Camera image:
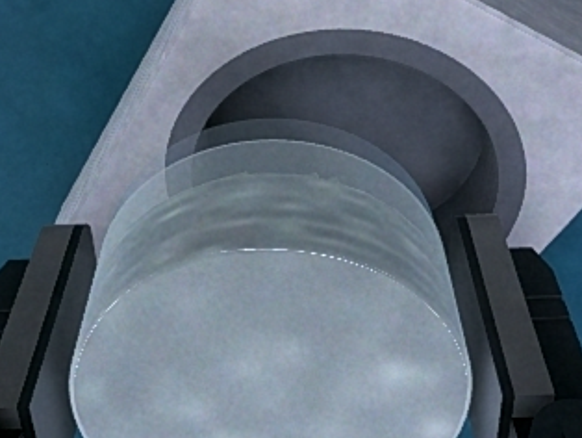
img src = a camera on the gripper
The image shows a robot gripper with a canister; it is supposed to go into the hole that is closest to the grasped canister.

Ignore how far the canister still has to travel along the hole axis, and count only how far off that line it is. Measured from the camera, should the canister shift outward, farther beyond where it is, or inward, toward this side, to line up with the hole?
Inward
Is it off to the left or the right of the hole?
left
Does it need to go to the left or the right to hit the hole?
right
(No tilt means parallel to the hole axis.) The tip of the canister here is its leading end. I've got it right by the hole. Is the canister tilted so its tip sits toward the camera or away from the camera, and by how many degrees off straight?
Tip away from the camera, 2°
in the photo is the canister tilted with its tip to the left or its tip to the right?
left
